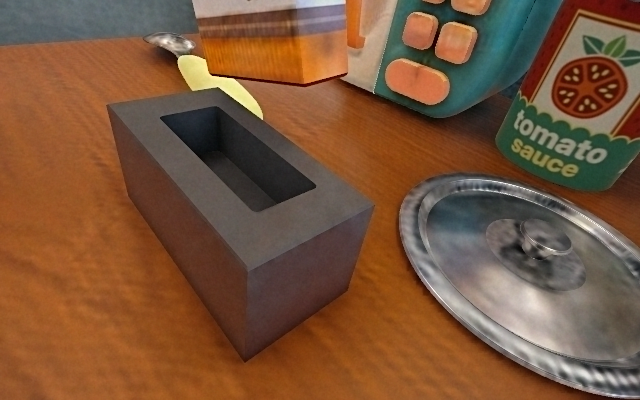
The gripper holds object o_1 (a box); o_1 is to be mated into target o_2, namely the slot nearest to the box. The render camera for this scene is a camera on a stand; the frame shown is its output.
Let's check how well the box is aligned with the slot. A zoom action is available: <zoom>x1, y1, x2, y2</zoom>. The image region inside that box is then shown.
<zoom>50, 0, 430, 380</zoom>
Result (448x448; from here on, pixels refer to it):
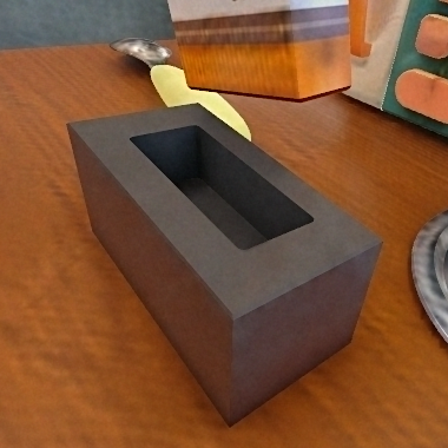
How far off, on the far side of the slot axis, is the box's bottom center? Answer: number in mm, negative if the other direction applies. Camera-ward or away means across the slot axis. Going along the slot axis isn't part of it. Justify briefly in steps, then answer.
Bottom at (261, 90), slot at (214, 175)
Gap along the axis ≈ 12.5 mm
Pushed straight in, it lands at (258, 135)
Its miss has a component of 43.0 px away from the camera
Scale that way ≈ 1.93 px/mm
Offset = 43.0 / 1.93 = 22.3 mm
So: 22.3
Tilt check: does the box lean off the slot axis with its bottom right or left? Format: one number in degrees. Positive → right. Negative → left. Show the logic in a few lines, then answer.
Bottom at (261, 90)
10 mm back along its center line: (255, 47)
If it were straight, that would be at (264, 49)
The difference has a component of 8.6 px left
At about 4.2 px/mm, that's 8.6 / 4.2 = 2.0 mm
Its back end leans asin(2.0 / 10) = 12° that way, so its bottom points right
So: 12
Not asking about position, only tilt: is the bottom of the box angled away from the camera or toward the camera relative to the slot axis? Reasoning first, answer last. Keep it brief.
If it were straight, the box would be seen about 70° from end-on
It's seen about 81° from end-on
Its back end leans 81 - 70 = 11° away from the camera, so its bottom points toward the camera
So: toward
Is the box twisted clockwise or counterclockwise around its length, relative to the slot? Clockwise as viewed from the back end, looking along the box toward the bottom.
counterclockwise
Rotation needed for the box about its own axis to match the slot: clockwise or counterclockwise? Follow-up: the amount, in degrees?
clockwise, 2 degrees
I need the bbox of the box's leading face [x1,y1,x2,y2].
[186, 80, 354, 105]
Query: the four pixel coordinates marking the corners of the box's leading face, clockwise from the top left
(186, 90), (236, 80), (354, 89), (300, 105)
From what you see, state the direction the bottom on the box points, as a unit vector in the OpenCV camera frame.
[0.08, 0.87, 0.48]
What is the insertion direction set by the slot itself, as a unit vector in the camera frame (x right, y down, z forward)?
[-0.15, 0.77, 0.62]
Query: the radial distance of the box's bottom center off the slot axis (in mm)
24.5 mm
